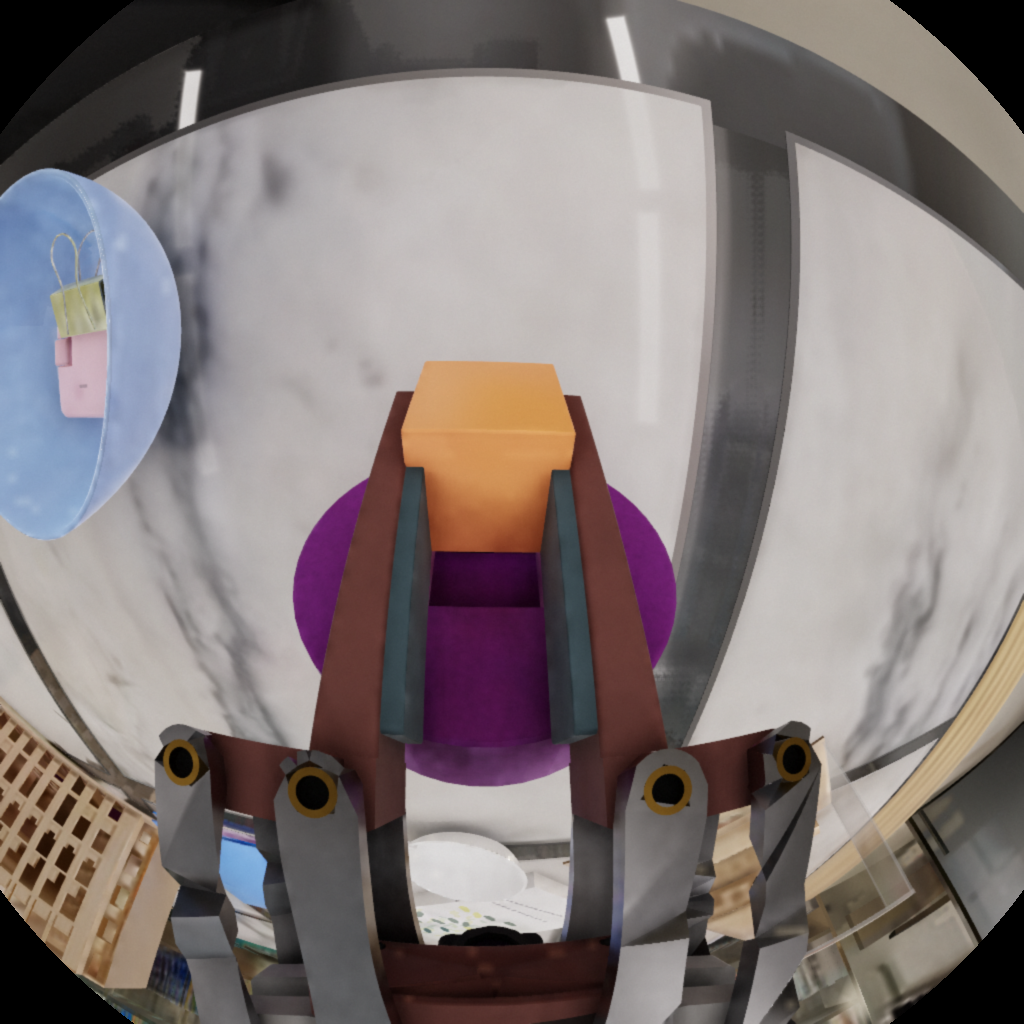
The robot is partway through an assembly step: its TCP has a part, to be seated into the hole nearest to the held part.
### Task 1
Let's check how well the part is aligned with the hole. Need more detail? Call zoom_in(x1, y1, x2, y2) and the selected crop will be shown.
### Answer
zoom_in(240, 310, 640, 710)
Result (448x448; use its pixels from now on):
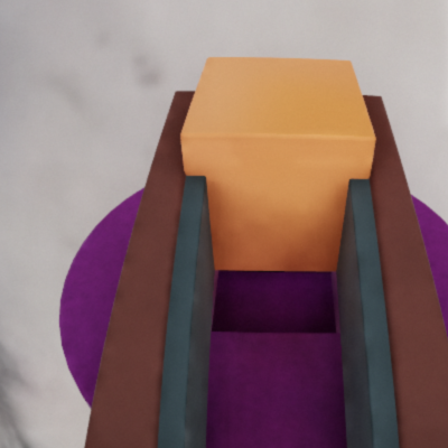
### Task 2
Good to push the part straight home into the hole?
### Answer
Yes. It's lined up and straight, so slide it straight in.
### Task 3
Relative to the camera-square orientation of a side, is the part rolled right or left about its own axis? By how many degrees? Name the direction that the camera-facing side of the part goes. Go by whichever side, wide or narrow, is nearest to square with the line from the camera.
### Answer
0 deg
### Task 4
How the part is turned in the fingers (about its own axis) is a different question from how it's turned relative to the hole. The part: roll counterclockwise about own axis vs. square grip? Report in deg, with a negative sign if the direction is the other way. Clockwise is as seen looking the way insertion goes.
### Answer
0
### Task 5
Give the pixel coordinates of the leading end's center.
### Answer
(275, 217)
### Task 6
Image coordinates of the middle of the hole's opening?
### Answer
(274, 273)
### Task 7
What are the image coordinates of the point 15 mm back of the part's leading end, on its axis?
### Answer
(277, 152)
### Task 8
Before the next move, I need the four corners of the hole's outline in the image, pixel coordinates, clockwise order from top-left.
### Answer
(214, 224), (336, 226), (349, 332), (198, 330)
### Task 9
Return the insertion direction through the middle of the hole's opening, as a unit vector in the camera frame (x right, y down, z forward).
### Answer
[-0.05, 0.75, 0.66]
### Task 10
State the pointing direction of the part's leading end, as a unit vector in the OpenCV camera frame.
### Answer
[-0.05, 0.76, 0.65]
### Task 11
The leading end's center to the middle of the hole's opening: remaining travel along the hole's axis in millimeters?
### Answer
15.9 mm
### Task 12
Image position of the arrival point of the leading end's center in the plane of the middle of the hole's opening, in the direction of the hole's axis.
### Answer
(274, 273)
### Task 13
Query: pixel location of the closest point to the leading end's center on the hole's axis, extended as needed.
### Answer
(275, 217)
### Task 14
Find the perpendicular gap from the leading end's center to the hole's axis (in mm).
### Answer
0.1 mm
